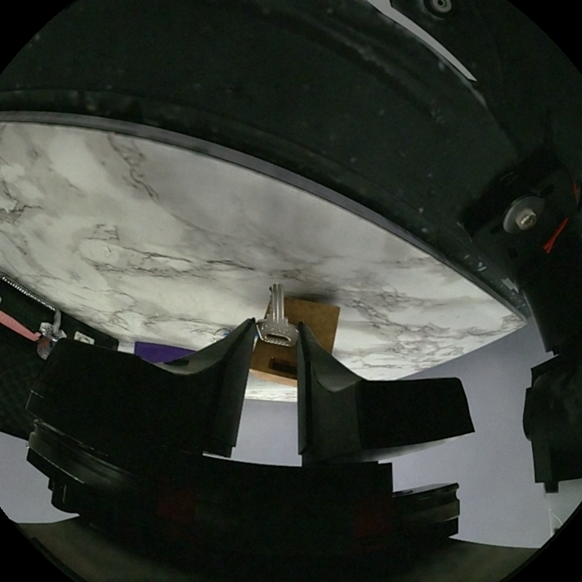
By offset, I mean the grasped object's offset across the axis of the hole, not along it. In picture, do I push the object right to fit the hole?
Yes
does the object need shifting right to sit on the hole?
yes
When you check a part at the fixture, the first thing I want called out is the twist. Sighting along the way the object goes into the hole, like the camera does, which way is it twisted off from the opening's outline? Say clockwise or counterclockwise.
counterclockwise
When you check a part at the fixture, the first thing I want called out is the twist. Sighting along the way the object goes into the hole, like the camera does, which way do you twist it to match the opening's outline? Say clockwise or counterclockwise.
clockwise
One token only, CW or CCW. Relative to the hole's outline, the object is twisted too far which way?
CCW
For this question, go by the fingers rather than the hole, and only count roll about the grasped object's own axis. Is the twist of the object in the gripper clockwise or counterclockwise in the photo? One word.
clockwise
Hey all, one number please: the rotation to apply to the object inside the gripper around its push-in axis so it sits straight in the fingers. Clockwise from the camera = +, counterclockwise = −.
-9°
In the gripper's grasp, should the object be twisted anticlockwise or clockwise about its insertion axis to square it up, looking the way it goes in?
Anticlockwise
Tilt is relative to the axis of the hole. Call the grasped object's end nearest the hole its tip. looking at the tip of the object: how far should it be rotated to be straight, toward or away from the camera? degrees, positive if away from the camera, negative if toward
+11°
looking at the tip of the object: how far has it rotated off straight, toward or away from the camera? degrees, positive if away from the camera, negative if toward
-11°
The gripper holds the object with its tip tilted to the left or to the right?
The tip is tilted to the left.
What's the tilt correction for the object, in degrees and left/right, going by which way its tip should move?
10° right
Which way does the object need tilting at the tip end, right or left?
Right
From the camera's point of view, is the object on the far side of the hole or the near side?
The far side
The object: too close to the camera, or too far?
Too far
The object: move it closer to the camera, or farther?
Closer
